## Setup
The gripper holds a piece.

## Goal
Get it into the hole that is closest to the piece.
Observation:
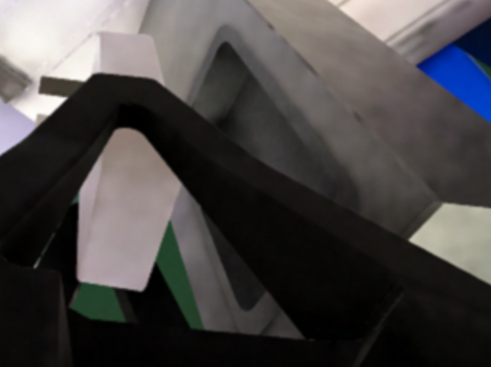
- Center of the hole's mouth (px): [232, 160]
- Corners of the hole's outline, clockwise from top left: [224, 35], [342, 194], [243, 320], [174, 142]
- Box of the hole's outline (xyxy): [174, 35, 342, 320]
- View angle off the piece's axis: 78°
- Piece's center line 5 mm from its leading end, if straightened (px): [128, 145]
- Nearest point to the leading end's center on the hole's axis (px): [147, 150]
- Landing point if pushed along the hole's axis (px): [232, 158]

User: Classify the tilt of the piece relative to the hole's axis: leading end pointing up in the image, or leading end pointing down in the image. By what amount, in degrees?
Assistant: 0°

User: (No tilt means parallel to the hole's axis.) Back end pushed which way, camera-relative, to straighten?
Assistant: Toward the camera.

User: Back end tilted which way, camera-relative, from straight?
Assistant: Away from the camera.
